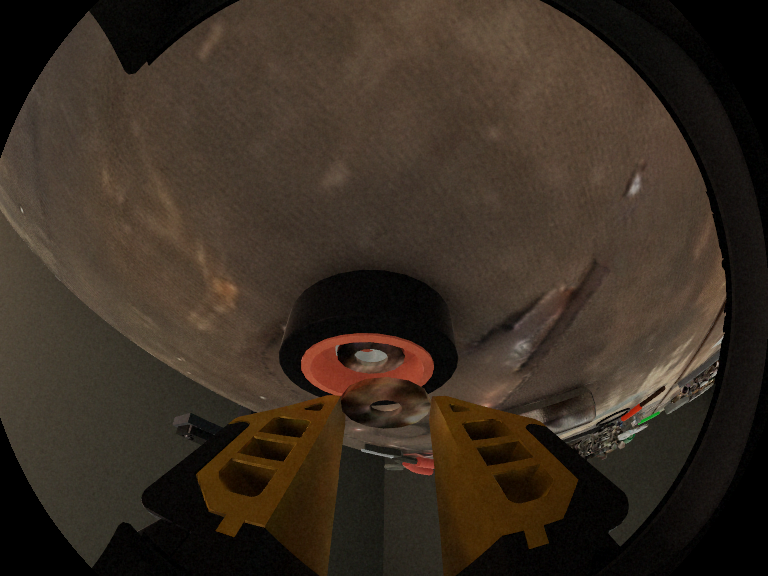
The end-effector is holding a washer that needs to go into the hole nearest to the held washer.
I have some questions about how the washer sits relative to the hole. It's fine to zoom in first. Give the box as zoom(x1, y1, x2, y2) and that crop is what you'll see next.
zoom(270, 270, 550, 550)
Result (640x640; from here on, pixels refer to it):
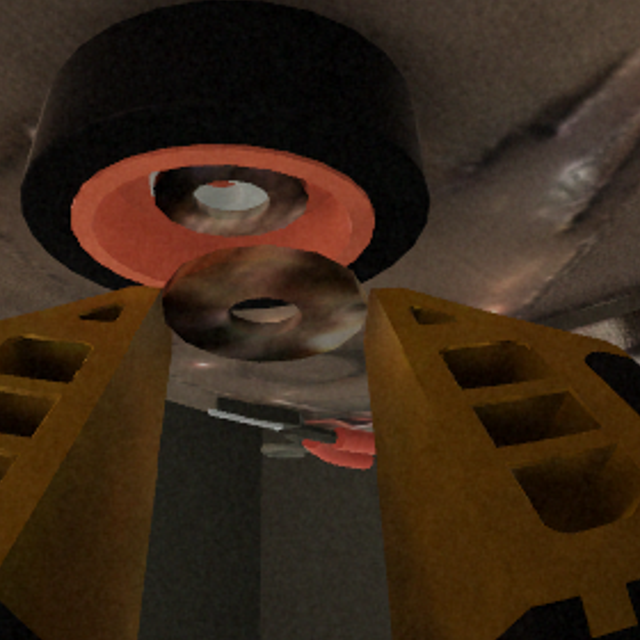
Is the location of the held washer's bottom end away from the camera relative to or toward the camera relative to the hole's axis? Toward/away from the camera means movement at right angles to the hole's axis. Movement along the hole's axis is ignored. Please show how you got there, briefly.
Leading end at (264, 304), hole at (220, 238)
Gap along the axis ≈ 14.1 mm
Pushed straight in, it lands at (265, 223)
Its miss has a component of 17.1 px toward the camera
Scale that way ≈ 2.85 px/mm
Offset = 17.1 / 2.85 = 6.0 mm
Answer: toward
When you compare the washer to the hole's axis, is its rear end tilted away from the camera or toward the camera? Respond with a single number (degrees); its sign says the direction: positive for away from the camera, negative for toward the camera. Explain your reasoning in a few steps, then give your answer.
If it were straight, the washer would be seen about 68° from end-on
It's seen about 58° from end-on
Its rear end leans 68 - 58 = 10° toward the camera, so its leading end points away from the camera
Answer: -10
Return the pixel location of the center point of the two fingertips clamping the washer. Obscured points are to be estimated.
(264, 314)
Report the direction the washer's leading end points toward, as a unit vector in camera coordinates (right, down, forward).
[0.01, -0.56, 0.83]
